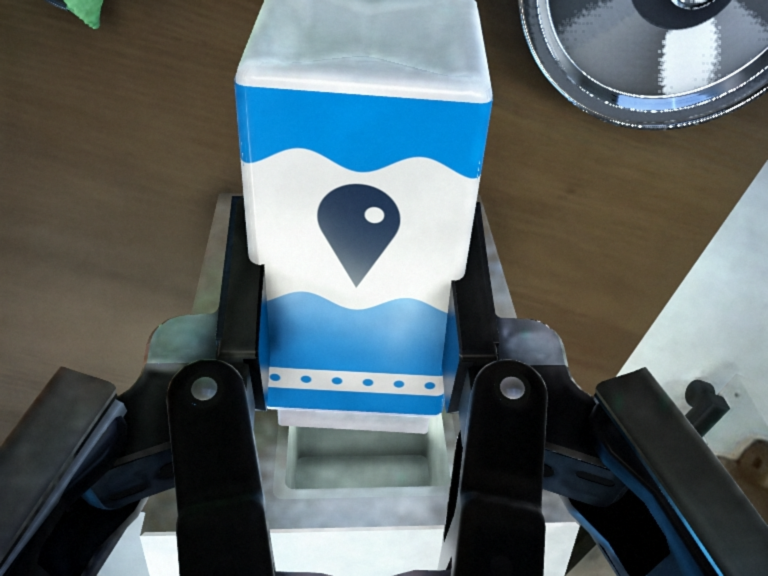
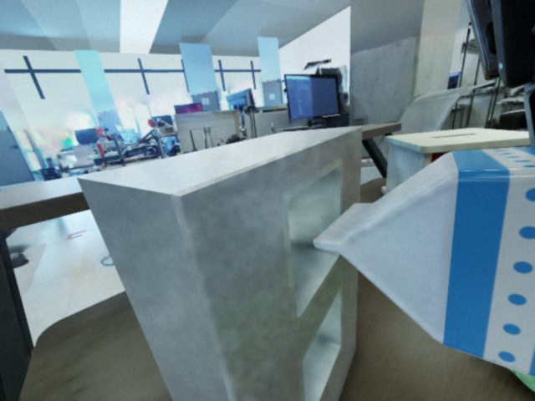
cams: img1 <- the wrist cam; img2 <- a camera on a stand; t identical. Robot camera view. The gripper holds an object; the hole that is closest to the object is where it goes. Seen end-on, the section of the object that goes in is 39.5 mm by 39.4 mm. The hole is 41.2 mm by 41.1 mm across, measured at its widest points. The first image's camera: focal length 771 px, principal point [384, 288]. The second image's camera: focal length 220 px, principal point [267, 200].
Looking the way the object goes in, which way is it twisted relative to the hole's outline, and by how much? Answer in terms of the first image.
Clockwise, 5°

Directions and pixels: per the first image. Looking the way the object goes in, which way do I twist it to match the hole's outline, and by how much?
Counterclockwise, 5°

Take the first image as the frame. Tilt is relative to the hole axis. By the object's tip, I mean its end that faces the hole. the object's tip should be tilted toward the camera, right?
yes

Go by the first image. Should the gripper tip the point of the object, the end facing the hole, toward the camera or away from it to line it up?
Toward the camera

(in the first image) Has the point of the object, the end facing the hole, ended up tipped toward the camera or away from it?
Away from it

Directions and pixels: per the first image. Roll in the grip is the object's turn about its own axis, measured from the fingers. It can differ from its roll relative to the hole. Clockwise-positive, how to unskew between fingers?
-5°

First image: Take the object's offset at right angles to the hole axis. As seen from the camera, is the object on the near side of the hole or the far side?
near

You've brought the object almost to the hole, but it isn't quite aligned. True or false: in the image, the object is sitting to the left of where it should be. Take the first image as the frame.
True

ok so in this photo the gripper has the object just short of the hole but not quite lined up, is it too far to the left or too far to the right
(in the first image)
too far to the left

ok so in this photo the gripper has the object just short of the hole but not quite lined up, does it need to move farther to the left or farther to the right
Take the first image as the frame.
farther to the right
